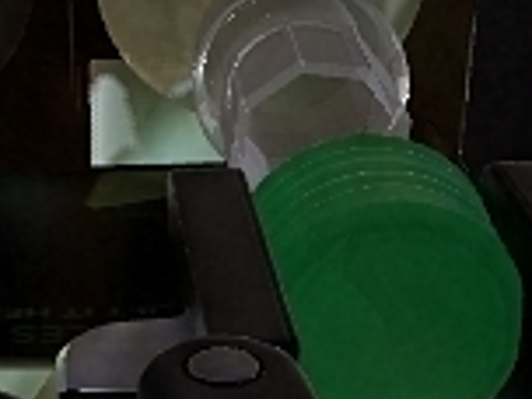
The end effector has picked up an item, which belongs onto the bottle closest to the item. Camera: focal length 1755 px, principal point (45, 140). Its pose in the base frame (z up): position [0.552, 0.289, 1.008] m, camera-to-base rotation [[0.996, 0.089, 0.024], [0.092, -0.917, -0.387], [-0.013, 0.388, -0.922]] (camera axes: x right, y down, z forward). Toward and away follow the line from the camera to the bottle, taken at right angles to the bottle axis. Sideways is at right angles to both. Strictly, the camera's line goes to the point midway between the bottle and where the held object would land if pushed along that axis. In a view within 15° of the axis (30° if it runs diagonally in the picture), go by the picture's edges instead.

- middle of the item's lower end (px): (355, 246)
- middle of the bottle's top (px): (319, 144)
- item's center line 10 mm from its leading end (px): (374, 293)
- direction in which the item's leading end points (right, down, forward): [-0.01, -0.38, 0.92]
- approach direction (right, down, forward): [0.01, -0.39, 0.92]
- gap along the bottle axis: 20.9 mm
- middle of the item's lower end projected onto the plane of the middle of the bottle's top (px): (327, 161)
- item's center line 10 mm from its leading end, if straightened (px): (371, 293)

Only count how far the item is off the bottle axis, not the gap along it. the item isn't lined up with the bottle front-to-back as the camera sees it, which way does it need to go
forward, toward the camera

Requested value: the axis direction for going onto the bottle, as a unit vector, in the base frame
[0.00, 0.00, -1.00]

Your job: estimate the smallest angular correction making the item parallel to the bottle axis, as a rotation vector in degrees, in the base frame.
[0, -1, 0]

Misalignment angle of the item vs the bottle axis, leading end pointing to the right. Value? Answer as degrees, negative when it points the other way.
-1

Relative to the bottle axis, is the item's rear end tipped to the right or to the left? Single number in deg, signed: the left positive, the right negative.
-1

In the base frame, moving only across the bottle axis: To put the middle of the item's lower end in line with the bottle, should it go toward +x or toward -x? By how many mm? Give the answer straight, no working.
1.1 mm -x

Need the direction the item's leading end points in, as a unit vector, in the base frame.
[-0.02, -0.01, -1.00]

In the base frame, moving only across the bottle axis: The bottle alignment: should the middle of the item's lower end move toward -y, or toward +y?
+y
